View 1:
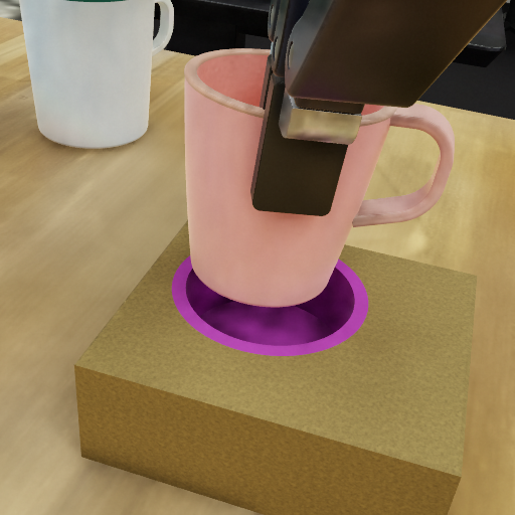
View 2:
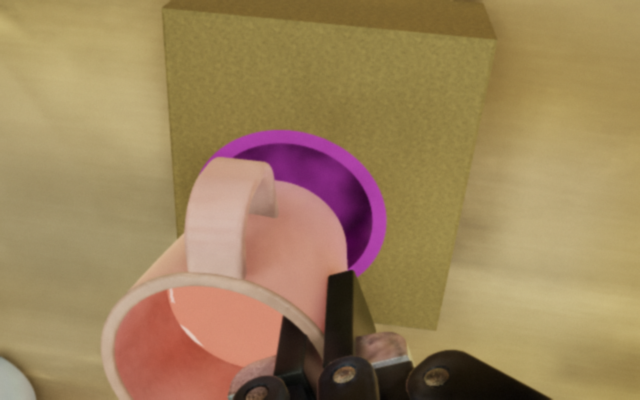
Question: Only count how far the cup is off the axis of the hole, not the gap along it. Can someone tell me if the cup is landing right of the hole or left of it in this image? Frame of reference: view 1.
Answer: It's landing left of it.
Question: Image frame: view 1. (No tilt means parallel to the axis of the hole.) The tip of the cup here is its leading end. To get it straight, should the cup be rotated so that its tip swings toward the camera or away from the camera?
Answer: Away from the camera
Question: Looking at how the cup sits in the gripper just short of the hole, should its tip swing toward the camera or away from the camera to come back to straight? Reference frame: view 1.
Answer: Its tip should swing 3.0° away from the camera.
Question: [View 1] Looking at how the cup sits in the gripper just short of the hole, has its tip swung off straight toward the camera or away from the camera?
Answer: Its tip has swung 3.0° toward the camera.
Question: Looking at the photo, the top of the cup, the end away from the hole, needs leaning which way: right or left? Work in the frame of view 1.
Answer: left
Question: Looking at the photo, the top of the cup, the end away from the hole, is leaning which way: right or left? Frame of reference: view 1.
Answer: right
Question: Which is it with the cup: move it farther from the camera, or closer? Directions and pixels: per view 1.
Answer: Move it closer to the camera, 3.3 mm.
